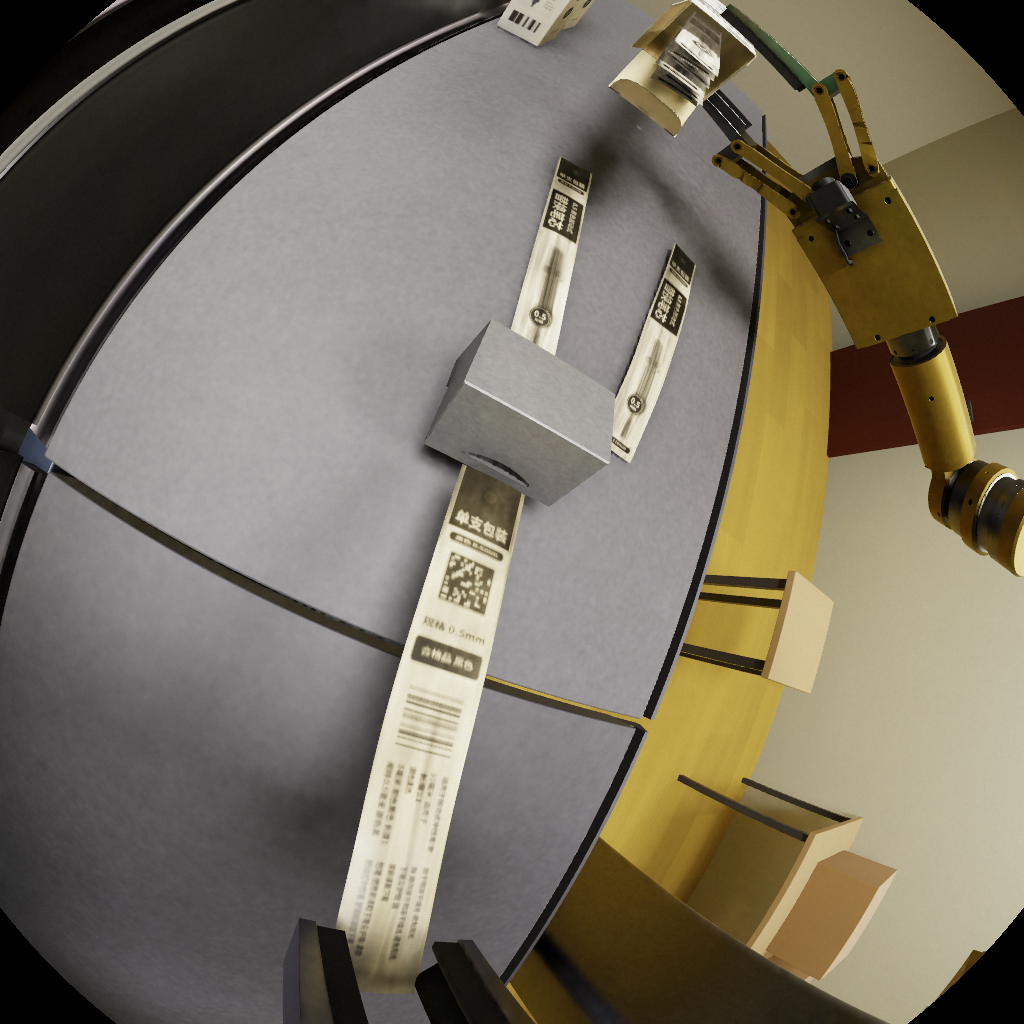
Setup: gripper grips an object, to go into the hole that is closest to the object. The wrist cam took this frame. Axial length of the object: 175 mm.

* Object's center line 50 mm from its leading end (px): (461, 605)

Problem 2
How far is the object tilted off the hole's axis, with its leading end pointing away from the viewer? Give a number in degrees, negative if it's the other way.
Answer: 1
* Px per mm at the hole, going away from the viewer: 1.6
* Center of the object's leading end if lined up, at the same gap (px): (491, 488)
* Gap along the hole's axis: 10.7 mm
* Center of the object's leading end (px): (495, 479)
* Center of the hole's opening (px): (497, 466)
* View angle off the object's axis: 53 degrees

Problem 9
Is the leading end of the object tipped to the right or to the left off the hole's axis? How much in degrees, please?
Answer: Left, 1 degree

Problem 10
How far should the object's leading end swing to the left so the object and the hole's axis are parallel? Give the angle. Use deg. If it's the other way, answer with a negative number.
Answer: -1

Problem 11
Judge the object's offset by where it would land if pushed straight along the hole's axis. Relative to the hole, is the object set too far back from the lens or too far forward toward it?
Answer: Too far forward toward the lens, 6.3 mm.

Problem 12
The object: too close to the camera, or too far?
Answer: Too close
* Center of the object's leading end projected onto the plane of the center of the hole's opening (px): (501, 457)
